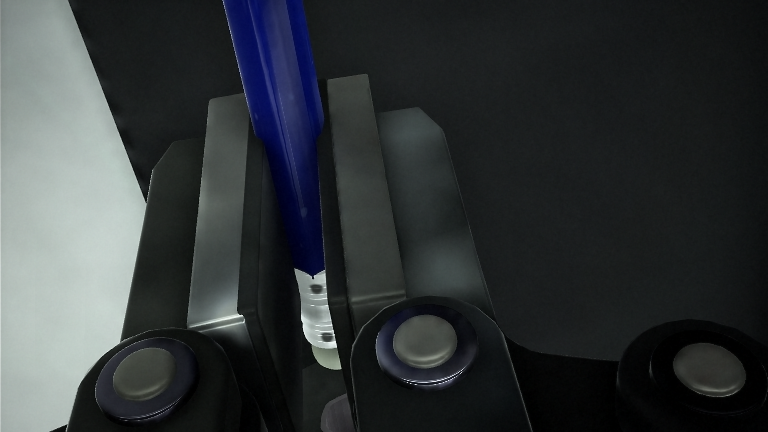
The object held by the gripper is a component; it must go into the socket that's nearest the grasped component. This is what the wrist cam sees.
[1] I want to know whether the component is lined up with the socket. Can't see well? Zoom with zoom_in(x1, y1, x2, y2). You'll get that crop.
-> zoom_in(210, 112, 530, 432)
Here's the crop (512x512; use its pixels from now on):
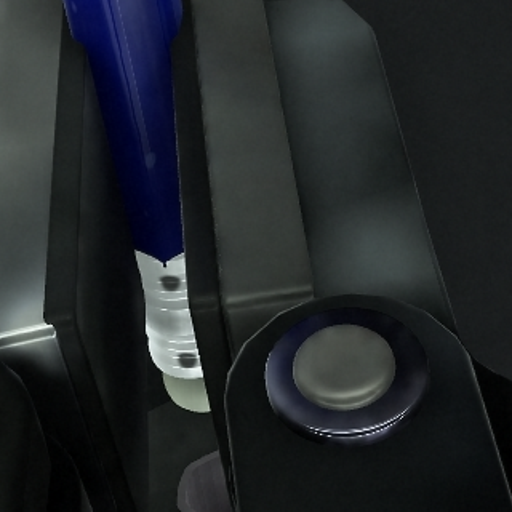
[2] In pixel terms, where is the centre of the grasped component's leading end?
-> [207, 397]
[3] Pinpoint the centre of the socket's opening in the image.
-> [232, 485]
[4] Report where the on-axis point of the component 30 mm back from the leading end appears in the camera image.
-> [140, 80]
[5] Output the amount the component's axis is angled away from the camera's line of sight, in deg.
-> 45°
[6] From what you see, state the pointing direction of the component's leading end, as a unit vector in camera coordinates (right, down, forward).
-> [0.12, 0.80, 0.59]
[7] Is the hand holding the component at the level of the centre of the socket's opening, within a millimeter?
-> No
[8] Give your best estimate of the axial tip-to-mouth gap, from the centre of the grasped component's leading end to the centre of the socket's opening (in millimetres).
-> 13 mm
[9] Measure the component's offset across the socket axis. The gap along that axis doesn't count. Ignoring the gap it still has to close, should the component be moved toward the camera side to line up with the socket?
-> No
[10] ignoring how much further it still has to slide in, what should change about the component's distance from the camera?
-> make it farther
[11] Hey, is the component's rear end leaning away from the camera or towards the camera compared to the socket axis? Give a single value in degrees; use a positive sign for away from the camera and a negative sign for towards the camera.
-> -5
